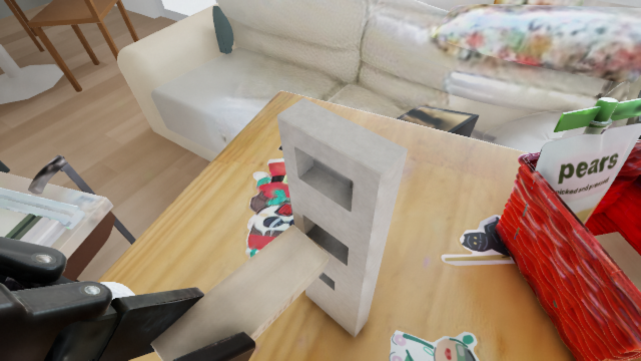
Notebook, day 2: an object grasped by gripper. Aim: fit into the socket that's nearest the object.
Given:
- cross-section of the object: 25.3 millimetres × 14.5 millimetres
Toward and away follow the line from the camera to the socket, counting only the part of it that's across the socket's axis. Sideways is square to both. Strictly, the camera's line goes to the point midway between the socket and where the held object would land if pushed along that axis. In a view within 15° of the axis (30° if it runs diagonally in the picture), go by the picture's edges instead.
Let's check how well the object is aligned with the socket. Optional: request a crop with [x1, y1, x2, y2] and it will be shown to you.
[150, 121, 390, 361]
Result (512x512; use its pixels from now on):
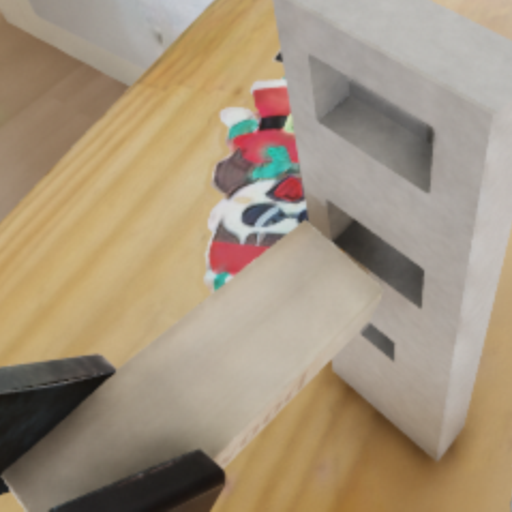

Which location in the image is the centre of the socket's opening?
(373, 254)

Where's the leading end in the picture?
(339, 268)

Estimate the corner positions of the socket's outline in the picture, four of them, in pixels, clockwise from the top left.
(326, 198), (424, 269), (421, 310), (331, 241)

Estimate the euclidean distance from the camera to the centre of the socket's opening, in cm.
16.6 cm

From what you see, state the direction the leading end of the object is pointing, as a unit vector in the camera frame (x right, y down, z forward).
[0.64, -0.47, 0.61]

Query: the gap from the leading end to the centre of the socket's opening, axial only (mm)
8.4 mm

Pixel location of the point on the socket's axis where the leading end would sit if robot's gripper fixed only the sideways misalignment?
(350, 278)

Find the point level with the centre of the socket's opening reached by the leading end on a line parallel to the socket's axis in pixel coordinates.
(362, 245)

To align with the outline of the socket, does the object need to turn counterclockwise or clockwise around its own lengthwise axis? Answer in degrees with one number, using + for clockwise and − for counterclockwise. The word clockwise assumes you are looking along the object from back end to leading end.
-9

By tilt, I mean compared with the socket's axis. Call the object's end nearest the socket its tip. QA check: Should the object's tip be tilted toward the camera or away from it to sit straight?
The tip should be tilted 9° toward the camera.

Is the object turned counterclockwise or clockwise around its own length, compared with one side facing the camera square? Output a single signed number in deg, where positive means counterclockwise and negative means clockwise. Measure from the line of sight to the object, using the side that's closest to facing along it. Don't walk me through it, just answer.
15

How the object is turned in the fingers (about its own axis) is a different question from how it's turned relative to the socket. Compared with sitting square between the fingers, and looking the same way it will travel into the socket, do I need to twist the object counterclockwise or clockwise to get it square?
counterclockwise

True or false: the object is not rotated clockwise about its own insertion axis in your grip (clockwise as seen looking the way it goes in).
False
